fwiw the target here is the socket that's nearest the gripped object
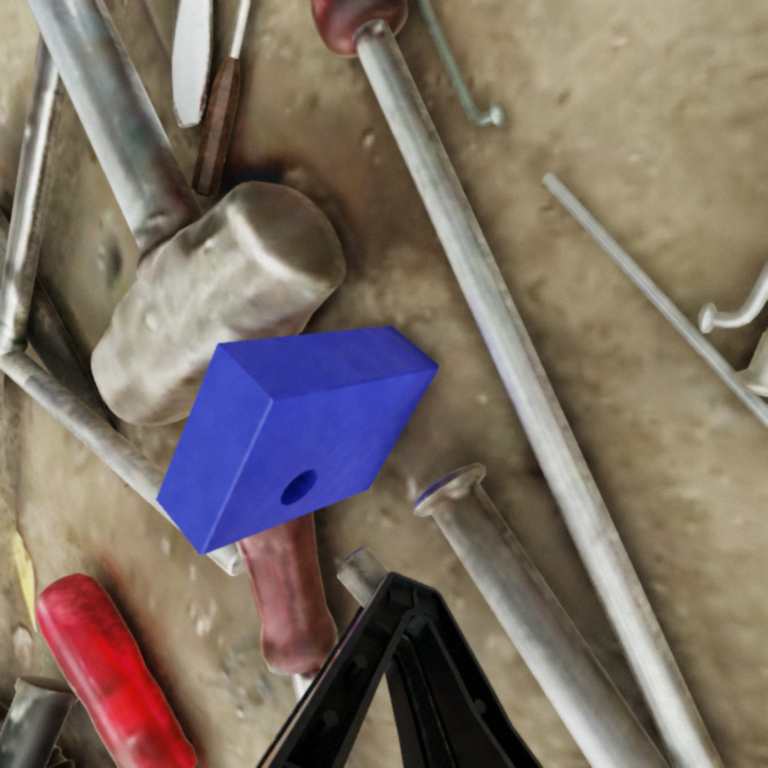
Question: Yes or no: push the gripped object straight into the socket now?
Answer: No. Tilt the gripped object's tail end 2.4° toward the viewer, pivoting on its leading end. Move the gripped object 3 mm to the right and 2 mm toward the viewer. Then push it straight in.
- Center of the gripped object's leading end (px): (351, 560)
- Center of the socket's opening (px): (299, 487)
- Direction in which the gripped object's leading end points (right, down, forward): [-0.66, -0.64, 0.39]
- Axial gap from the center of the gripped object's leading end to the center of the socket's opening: 22 mm
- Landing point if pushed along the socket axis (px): (294, 498)
